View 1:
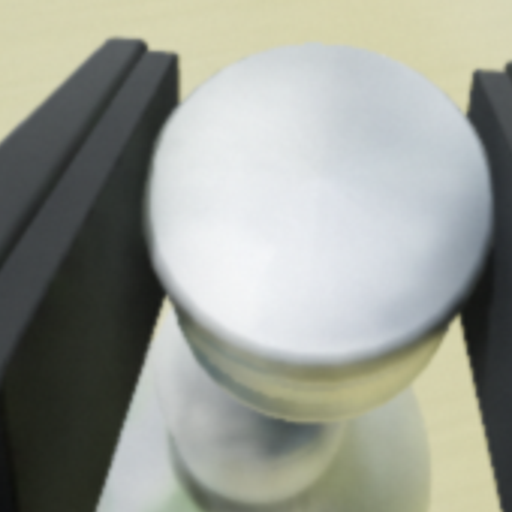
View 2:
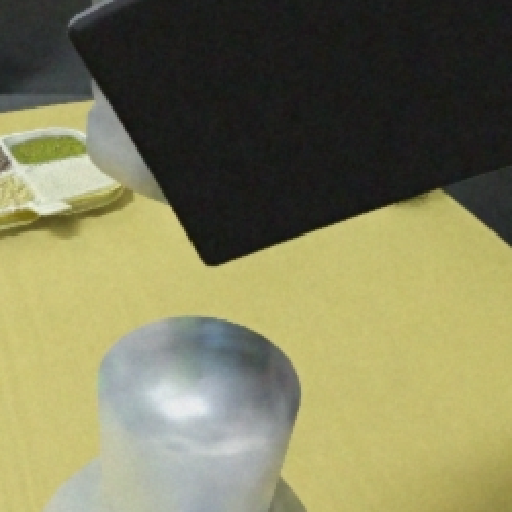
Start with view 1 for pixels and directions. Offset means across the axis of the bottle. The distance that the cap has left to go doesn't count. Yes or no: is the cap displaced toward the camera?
Yes
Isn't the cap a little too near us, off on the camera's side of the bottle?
Yes
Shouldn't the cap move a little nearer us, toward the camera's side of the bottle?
No
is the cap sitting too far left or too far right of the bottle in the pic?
too far right
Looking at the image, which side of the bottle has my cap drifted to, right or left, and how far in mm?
Right, 7 mm
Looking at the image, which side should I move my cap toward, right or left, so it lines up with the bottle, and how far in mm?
Left, 7 mm
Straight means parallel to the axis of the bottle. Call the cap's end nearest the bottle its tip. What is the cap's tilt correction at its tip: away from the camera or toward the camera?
The tip needs 5° toward the camera.
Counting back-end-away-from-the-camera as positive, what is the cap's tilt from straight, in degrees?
-5 degrees
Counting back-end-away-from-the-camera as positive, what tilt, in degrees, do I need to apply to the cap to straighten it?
5 degrees
